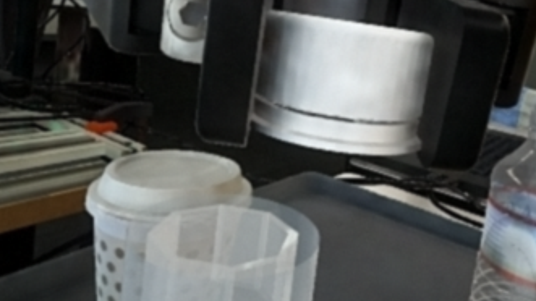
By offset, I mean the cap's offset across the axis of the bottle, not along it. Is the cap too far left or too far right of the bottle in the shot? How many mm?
Right, 13.8 mm
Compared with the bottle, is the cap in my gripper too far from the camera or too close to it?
It's too far from the camera.
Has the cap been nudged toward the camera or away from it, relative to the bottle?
Away from it
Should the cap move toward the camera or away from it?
toward
